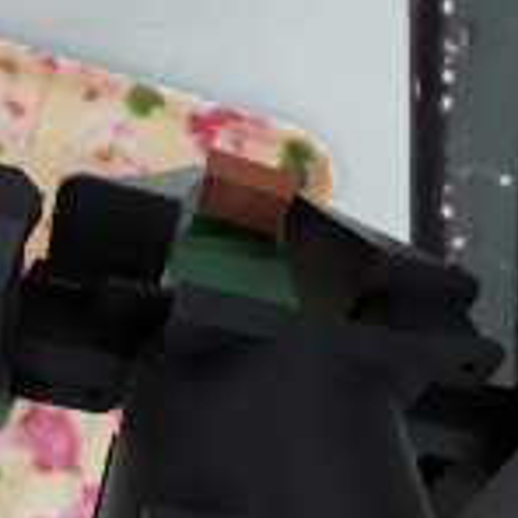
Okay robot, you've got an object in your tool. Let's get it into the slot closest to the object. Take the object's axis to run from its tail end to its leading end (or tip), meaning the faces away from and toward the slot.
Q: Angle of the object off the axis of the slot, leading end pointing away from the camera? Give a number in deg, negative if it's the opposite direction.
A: +9

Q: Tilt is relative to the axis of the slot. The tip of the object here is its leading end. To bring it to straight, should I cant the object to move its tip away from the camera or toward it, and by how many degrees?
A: Tip toward the camera, 9°

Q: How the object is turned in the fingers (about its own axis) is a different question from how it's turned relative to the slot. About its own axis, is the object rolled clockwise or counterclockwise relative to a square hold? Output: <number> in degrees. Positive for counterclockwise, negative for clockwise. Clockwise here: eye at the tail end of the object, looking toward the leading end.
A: -7

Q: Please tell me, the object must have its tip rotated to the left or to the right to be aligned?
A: To the right.

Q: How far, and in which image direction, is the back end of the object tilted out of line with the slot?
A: 8° to the right

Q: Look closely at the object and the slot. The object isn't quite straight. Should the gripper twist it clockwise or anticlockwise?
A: anticlockwise

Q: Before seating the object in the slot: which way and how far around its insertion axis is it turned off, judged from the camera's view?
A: clockwise 9°

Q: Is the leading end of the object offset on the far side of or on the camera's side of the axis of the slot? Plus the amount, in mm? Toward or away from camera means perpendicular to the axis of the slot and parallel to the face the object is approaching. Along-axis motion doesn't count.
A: Can't tell exactly from this view: probably between 7 mm to the camera's side and 5 mm to the far side. A closer look or another angle would help.
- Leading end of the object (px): (236, 213)
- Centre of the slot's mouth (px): (233, 228)
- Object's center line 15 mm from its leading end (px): (247, 183)
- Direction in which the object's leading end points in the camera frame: [-0.26, 0.77, 0.58]
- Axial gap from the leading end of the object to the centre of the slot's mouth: 7 mm
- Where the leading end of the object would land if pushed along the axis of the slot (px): (233, 229)
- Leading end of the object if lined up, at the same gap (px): (236, 213)
